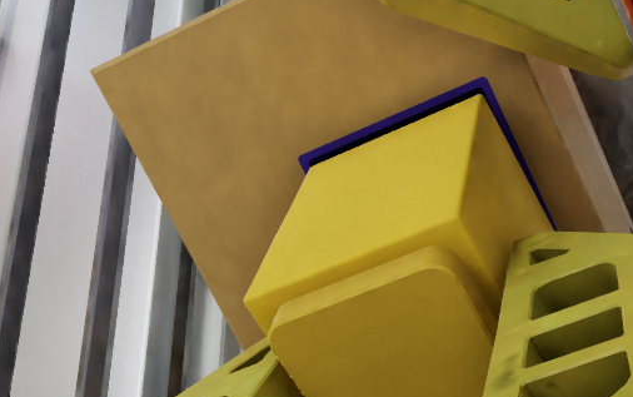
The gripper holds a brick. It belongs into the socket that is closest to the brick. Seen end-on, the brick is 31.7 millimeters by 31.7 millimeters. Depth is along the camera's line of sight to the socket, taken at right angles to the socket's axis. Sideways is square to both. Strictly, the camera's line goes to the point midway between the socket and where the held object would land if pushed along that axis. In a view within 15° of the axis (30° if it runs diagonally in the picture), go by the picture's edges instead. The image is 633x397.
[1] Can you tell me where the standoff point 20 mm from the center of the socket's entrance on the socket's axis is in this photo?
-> (411, 256)

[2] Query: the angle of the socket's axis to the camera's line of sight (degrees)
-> 22

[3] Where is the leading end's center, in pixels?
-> (438, 210)

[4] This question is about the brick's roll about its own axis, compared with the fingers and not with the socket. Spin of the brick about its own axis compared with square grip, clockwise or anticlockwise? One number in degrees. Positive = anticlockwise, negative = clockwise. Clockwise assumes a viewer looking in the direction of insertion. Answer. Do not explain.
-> 1

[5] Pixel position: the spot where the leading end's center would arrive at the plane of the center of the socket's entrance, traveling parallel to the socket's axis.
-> (441, 204)

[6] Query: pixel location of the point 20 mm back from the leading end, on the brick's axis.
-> (423, 276)

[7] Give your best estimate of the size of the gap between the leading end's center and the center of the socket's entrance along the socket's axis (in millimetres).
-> 3

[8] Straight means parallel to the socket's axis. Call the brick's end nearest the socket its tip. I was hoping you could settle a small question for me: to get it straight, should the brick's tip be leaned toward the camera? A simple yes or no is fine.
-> No

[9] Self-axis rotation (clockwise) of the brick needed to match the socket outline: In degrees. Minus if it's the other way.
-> 0

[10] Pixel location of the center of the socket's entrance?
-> (434, 211)

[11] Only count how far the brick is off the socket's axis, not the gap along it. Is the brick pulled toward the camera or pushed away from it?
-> pulled

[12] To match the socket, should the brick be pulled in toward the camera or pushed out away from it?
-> Pushed out

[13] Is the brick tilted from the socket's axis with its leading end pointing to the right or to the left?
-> left

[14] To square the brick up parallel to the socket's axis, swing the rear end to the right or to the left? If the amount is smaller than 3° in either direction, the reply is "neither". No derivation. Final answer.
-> left

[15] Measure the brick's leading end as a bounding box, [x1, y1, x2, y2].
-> [308, 92, 566, 316]
